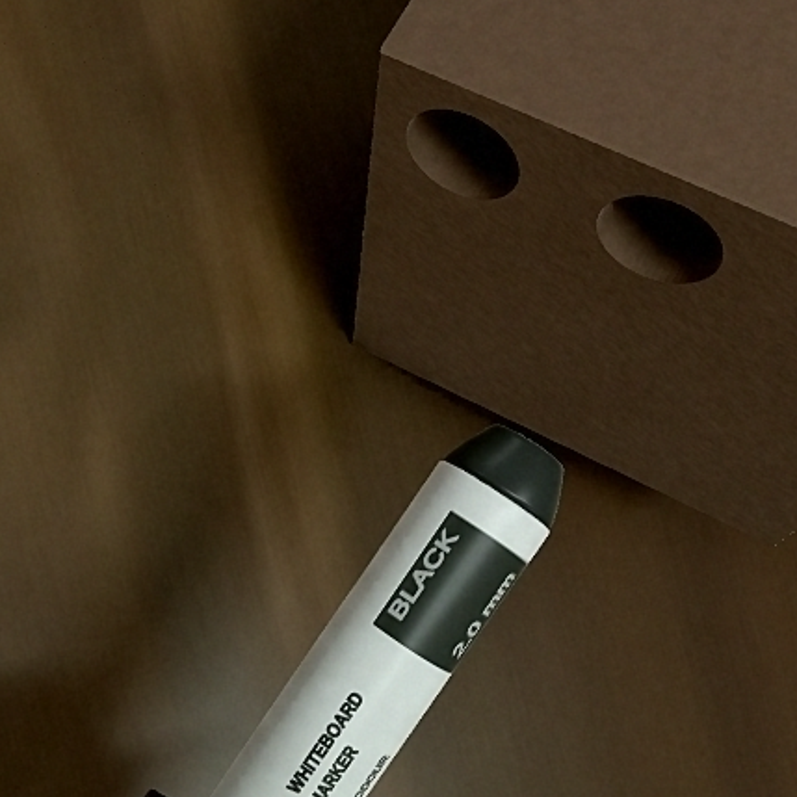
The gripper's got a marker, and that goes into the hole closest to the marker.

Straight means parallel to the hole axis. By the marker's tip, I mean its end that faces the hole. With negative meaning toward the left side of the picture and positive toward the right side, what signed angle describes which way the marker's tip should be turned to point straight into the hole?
-6.8°
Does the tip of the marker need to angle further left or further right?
Further left
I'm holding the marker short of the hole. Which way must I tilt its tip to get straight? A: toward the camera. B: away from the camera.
B
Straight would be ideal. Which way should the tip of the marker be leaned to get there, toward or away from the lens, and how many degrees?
Away from the lens, 17.9°
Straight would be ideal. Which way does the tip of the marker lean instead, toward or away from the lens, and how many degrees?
Toward the lens, 17.9°
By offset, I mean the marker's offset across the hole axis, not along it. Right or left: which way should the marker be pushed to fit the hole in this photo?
It should be pushed to the right.
